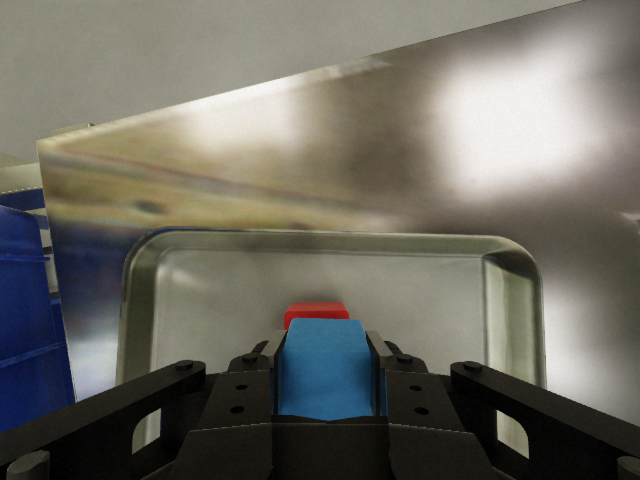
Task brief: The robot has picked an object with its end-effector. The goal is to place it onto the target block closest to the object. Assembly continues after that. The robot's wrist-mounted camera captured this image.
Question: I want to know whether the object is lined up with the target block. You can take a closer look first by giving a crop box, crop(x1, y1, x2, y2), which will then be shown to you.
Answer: crop(240, 260, 390, 410)
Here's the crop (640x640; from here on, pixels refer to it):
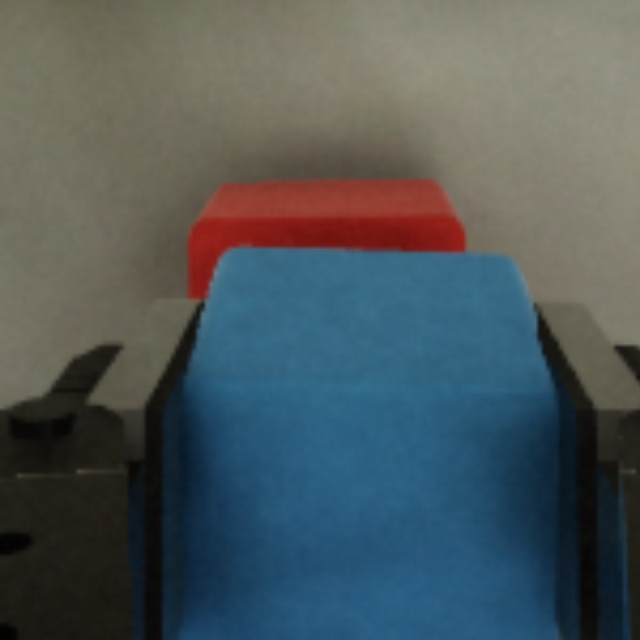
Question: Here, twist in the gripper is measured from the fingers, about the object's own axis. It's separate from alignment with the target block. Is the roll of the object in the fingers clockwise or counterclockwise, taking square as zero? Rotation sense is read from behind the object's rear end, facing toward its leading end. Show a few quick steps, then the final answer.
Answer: Across its leading end, its midline runs from (219, 398) to (511, 406)
Square in the fingers, that would run from (219, 402) to (511, 403)
So it's rolled about 2° clockwise
Answer: clockwise
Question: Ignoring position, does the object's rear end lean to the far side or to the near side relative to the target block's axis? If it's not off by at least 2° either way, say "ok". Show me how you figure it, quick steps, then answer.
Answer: Leading end at (365, 402)
30 mm back along its center line: (366, 567)
If it were straight, that would be at (370, 511)
The difference has a component of 58.2 px to the far side
At about 11.32 px/mm, that's 58.2 / 11.32 = 5.1 mm
Its rear end leans asin(5.1 / 30) = 10° that way, so its leading end points to the near side
Answer: far side
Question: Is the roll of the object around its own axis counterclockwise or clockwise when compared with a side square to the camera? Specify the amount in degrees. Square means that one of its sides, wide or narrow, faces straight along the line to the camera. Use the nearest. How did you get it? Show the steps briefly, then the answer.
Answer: Across its leading end, its midline runs from (219, 398) to (511, 406)
Square to the camera, that would run from (219, 403) to (511, 402)
So it's rolled about 2° clockwise
Answer: 2° clockwise
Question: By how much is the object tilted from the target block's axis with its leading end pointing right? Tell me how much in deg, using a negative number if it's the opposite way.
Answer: 1
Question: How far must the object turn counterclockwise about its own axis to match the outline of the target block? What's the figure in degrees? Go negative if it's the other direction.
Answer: 2
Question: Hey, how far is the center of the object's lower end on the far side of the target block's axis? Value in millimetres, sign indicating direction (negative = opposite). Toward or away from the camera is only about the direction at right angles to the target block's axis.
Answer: -1.6
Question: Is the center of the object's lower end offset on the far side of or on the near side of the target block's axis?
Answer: near side
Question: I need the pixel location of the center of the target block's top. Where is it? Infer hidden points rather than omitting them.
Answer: (328, 380)
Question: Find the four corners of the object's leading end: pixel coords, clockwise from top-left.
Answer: (221, 241), (517, 249), (505, 559), (217, 551)
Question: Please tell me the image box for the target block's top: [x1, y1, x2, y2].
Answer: [189, 222, 470, 541]
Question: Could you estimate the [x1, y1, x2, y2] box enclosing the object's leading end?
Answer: [217, 241, 517, 559]
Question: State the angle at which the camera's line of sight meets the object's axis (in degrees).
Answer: 28
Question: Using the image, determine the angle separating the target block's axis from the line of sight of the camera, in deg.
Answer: 17
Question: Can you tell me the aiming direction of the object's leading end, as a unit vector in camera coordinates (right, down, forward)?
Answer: [0.01, -0.10, 0.99]
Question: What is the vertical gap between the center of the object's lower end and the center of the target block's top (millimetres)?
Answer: 13.4
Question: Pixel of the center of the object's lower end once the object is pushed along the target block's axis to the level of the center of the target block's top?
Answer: (363, 367)
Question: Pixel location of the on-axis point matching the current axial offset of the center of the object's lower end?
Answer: (326, 416)
